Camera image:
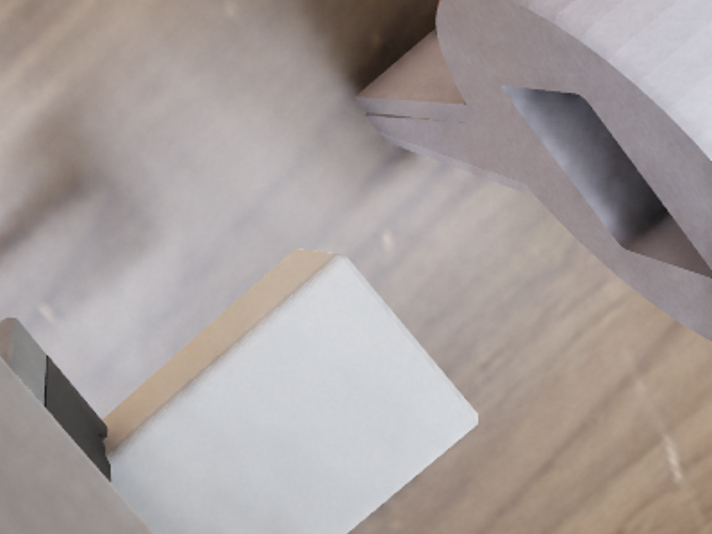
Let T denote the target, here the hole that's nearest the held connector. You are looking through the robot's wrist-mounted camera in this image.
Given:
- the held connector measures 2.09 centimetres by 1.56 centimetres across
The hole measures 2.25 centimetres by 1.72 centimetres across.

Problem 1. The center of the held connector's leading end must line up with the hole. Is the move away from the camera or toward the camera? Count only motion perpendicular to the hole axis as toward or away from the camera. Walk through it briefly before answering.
Leading end at [387, 326], hole at [603, 178]
Gap along the axis ≈ 25.2 mm
Pushed straight in, it lands at [593, 156]
Its miss has a component of 7.5 px toward the camera
Scale that way ≈ 3.22 px/mm
Offset = 7.5 / 3.22 = 2.3 mm
=> away
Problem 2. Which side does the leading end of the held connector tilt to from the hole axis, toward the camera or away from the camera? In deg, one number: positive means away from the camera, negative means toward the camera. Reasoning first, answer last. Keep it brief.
If it were straight, the held connector would be seen about 84° from end-on
It's seen about 80° from end-on
Its back end leans 84 - 80 = 4° toward the camera, so its leading end points away from the camera
=> +4
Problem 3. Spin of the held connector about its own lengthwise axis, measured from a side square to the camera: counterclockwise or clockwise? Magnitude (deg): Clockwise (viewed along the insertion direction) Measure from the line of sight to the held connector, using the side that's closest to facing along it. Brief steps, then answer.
Across its leading end, its midline runs from [319, 246] to [455, 406]
Square to the camera, that would run from [313, 248] to [464, 408]
So it's rolled about 17° clockwise
=> 17 degrees clockwise
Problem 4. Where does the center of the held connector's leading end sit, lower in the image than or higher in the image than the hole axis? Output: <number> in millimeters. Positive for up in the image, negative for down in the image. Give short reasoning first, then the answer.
Leading end at [387, 326], hole at [603, 178]
Gap along the axis ≈ 25.2 mm
Pushed straight in, it lands at [593, 156]
Its miss has a component of 23.8 px up in the image
Scale that way ≈ 10.64 px/mm
Offset = 23.8 / 10.64 = 2.2 mm
=> +2.2
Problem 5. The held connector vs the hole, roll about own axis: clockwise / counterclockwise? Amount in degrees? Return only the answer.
7 degrees counterclockwise
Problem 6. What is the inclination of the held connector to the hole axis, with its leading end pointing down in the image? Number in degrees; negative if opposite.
-1
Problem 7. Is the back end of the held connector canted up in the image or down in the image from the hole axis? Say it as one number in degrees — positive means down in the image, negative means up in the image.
+1
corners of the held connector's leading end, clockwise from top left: [298, 242], [342, 249], [487, 420], [426, 393]
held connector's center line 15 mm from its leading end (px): [271, 428]
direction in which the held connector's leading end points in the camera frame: [0.75, -0.66, -0.02]
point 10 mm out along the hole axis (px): [522, 245]
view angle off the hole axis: 73 degrees
